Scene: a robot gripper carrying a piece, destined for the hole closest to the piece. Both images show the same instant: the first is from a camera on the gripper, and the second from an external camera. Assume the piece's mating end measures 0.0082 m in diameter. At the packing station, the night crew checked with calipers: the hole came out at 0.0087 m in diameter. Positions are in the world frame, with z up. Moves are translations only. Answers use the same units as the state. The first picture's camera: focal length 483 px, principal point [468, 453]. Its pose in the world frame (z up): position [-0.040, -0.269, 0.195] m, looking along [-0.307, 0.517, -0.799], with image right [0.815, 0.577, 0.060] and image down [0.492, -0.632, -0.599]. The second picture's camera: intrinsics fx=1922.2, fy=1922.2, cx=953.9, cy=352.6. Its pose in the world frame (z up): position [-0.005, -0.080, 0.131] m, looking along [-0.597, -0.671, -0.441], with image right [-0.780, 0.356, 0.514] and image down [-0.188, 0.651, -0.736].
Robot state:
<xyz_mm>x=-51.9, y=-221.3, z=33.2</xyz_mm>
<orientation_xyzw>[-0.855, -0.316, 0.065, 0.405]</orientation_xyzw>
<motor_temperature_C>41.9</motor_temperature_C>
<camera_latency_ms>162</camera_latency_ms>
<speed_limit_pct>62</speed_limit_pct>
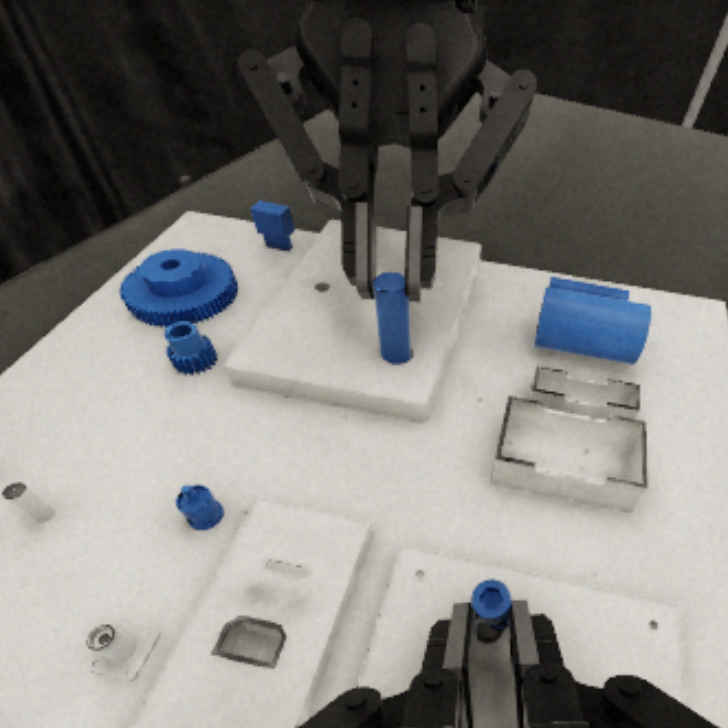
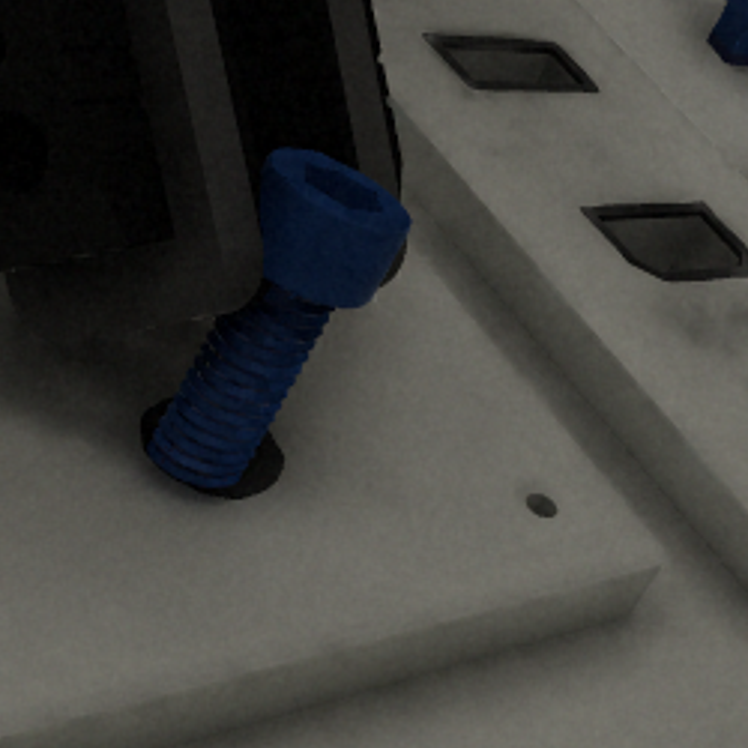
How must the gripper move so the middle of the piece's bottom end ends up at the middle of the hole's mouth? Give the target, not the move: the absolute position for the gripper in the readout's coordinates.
x=-54.4, y=-225.2, z=32.0
